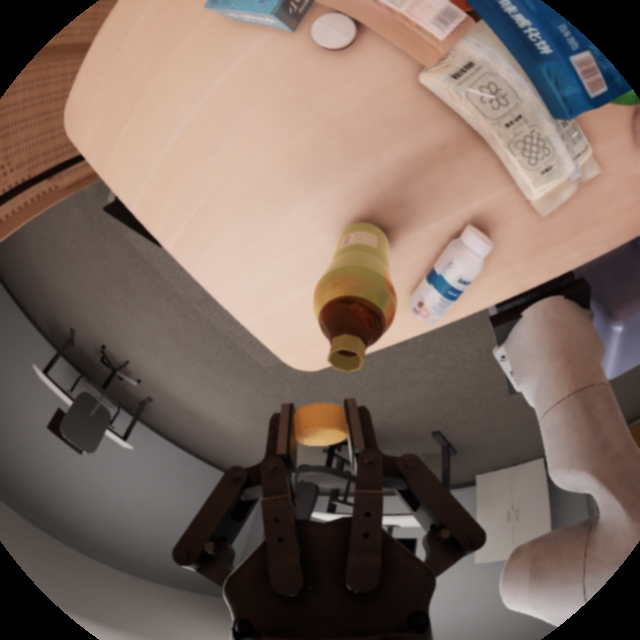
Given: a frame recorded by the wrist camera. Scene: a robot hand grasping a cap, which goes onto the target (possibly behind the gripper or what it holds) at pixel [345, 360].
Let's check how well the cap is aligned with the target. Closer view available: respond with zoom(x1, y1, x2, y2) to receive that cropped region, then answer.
zoom(250, 320, 400, 470)
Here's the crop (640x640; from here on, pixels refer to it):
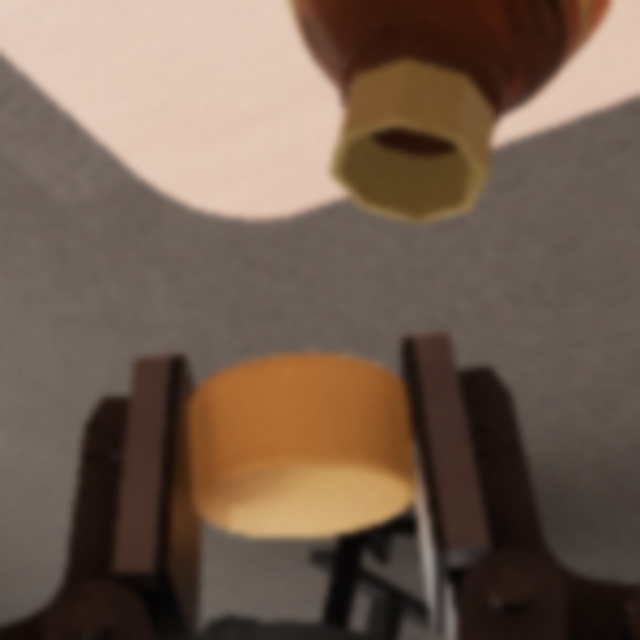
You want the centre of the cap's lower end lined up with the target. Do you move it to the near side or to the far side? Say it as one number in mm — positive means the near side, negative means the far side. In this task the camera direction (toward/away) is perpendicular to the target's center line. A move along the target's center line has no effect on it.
5.4
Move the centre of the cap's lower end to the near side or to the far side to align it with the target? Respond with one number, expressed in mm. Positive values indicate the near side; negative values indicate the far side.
5.4
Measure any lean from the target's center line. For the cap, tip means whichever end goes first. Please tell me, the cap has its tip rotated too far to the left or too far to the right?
Too far to the left.
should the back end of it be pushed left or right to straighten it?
left
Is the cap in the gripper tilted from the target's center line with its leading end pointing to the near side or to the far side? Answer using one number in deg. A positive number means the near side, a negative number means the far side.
1
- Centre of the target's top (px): (408, 174)
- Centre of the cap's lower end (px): (297, 399)
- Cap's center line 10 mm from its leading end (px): (302, 464)
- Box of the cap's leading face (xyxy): [188, 349, 407, 442]
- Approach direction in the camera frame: [0.20, -0.66, 0.72]
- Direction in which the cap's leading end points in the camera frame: [-0.06, -0.70, 0.71]
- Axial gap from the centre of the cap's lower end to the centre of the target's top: 40.1 mm
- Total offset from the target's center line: 10.6 mm
